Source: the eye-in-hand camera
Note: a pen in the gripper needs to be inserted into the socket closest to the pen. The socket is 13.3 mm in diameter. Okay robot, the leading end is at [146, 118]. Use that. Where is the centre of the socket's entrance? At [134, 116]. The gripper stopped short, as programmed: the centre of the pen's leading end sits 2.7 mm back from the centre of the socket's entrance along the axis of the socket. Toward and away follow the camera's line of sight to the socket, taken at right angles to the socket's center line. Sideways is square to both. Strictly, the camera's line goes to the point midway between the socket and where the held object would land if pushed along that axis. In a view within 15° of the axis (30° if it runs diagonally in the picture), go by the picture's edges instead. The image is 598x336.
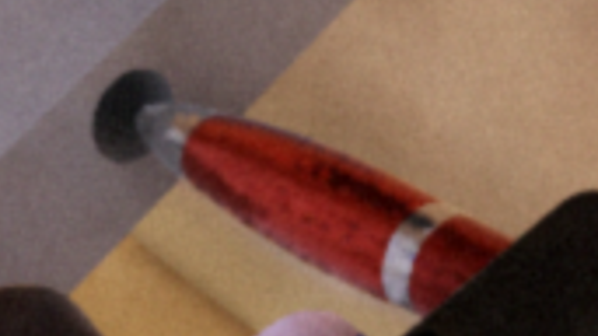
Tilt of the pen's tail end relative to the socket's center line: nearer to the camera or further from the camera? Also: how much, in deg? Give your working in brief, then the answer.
If it were straight, the pen would be seen about 42° from end-on
It's seen about 37° from end-on
Its tail end leans 42 - 37 = 5° nearer to the camera, so its leading end points further from the camera
Answer: nearer, 5 degrees

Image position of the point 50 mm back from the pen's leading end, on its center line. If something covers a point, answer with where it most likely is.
[405, 246]

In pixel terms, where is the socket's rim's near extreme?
[99, 99]

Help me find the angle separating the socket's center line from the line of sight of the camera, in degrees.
41 degrees

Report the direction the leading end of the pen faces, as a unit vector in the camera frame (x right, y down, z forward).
[-0.67, -0.20, 0.71]

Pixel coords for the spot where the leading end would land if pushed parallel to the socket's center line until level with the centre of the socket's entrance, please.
[134, 112]
